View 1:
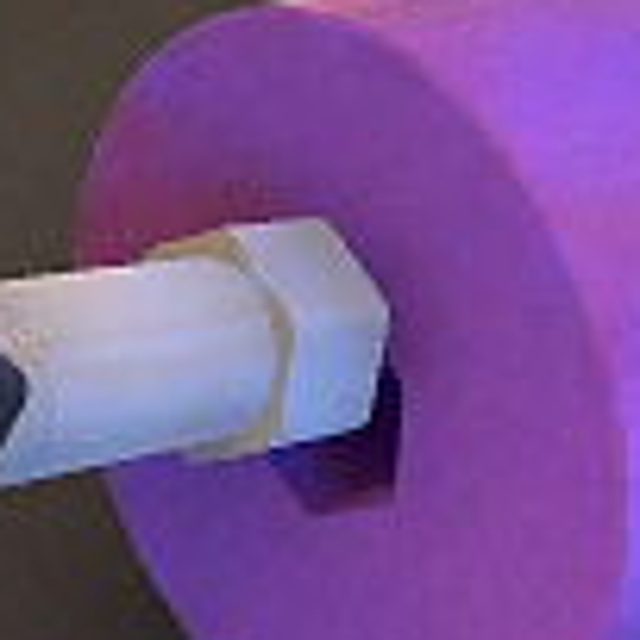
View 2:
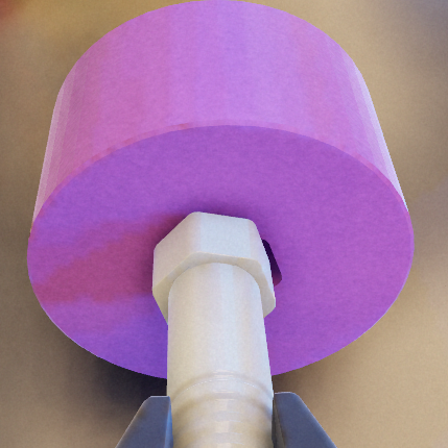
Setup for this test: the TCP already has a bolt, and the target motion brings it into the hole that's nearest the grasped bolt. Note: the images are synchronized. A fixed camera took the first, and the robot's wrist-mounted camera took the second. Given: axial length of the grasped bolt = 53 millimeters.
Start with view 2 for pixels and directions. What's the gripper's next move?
Tilt the bolt's rear end 9 degrees to the far side, pivoting on its leading end. Shift the bolt 1.6 mm right and 7.9 mm to the far side. Then guide it straight in.
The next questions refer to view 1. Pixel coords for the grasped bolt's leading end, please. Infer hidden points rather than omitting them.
[302, 331]
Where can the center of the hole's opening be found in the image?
[318, 402]
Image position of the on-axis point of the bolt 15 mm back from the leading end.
[170, 354]
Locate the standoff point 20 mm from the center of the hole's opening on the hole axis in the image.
[134, 468]
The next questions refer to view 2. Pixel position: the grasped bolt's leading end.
[212, 256]
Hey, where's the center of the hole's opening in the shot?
[222, 273]
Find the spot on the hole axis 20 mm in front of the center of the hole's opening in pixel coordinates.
[228, 364]
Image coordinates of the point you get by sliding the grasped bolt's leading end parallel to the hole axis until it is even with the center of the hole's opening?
[211, 244]
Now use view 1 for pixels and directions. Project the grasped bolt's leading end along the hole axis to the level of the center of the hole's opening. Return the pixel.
[328, 322]
